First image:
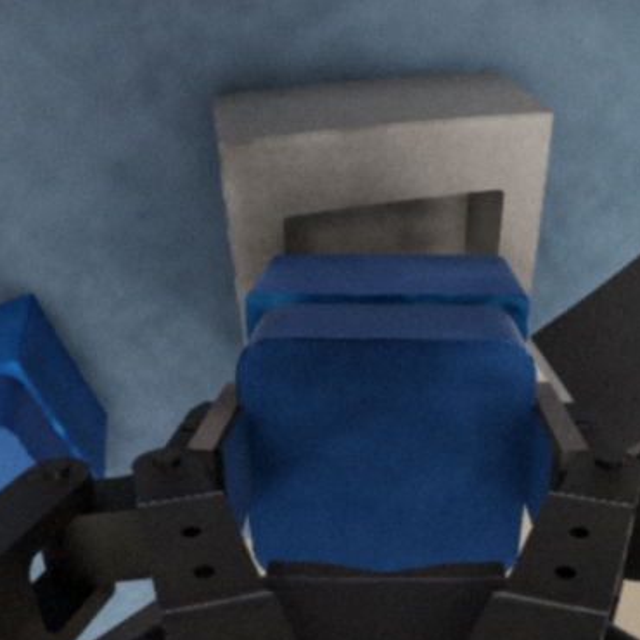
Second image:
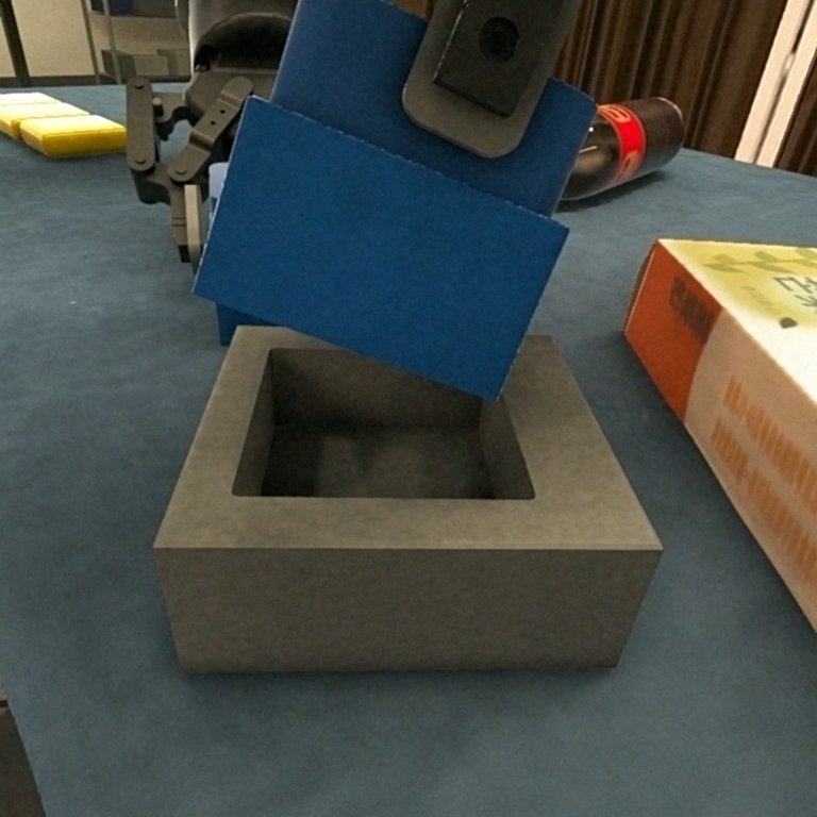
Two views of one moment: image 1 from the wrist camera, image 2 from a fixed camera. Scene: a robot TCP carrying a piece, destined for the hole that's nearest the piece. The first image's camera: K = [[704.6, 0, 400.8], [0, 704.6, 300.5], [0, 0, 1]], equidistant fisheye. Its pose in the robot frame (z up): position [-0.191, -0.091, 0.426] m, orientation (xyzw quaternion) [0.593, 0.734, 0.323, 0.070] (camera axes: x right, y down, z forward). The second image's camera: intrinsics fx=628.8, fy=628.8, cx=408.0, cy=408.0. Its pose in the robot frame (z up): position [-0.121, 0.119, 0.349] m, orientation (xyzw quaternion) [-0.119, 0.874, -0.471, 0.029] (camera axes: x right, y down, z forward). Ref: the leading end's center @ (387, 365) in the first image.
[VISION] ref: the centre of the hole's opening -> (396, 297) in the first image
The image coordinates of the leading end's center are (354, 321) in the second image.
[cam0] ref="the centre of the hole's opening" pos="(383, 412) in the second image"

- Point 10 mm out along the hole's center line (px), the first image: (406, 316)
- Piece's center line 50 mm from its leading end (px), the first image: (386, 452)
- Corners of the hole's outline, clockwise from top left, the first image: (281, 215), (504, 188), (486, 360), (298, 395)
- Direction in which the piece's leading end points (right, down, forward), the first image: [-0.01, -0.29, 0.96]
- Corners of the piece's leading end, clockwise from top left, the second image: (189, 293), (249, 262), (456, 339), (499, 403)
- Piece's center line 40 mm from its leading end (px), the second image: (412, 158)
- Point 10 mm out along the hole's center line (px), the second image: (385, 378)
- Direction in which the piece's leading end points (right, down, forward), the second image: [-0.36, 0.89, 0.27]
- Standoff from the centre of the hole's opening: 20.8 mm
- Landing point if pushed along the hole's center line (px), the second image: (352, 393)
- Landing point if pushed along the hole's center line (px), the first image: (369, 322)

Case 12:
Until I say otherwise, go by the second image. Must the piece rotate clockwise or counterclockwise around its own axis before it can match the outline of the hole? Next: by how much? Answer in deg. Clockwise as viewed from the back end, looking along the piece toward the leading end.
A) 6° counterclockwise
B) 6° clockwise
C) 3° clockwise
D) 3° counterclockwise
D

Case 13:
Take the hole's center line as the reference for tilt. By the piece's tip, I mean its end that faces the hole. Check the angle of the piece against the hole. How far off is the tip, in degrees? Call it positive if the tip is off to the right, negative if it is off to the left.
-18°

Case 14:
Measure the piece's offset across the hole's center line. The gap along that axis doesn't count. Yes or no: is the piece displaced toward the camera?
No

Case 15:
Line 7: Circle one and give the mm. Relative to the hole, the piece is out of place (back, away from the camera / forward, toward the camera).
Back, away from the camera, 8.4 mm

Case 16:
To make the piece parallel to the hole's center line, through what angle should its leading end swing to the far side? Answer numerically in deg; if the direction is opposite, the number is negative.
+16

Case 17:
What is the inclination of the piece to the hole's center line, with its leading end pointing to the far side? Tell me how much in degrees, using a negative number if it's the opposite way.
-16

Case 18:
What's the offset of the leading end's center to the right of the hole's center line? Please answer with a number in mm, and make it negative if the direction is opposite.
-8.1

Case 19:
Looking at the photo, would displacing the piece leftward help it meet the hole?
No
